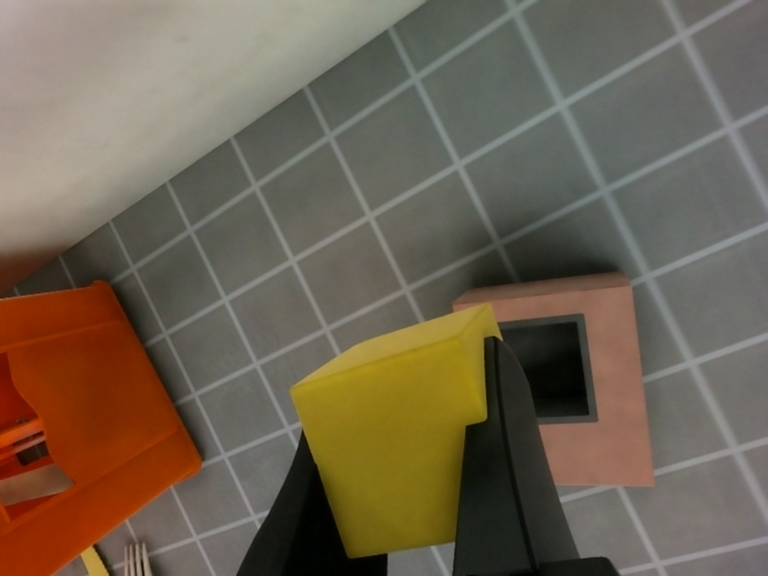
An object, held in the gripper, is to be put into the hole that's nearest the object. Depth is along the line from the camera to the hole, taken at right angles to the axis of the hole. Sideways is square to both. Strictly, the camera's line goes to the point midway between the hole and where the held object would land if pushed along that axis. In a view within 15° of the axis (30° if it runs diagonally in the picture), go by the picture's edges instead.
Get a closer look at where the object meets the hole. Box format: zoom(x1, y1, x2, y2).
zoom(260, 120, 670, 530)
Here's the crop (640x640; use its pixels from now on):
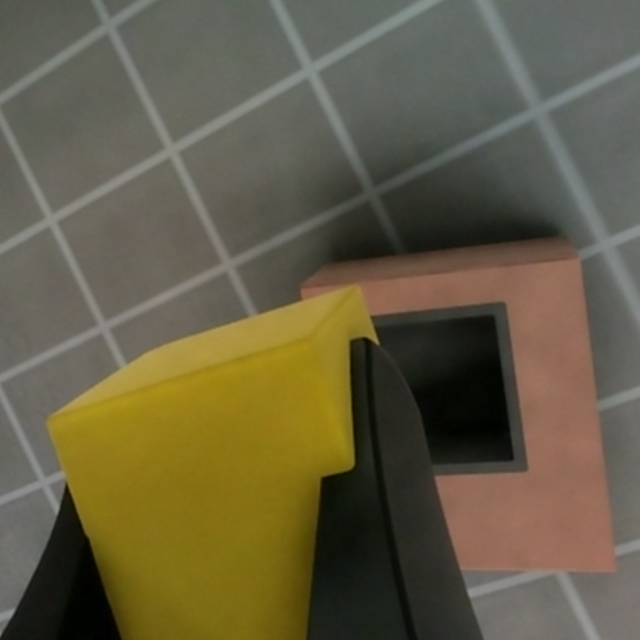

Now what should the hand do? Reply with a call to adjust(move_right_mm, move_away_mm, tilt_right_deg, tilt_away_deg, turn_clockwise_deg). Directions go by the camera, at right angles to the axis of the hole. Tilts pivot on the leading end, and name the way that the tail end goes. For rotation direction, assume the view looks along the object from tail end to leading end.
adjust(20.3, 12.3, 1, 0, 11)
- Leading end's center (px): (287, 424)
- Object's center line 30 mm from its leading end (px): (225, 508)
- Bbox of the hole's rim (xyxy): [342, 314, 514, 467]
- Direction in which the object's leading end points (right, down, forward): [0.35, -0.15, 0.93]
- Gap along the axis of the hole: 0.0814 m
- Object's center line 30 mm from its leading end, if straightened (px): (228, 509)
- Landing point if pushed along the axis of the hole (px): (366, 313)
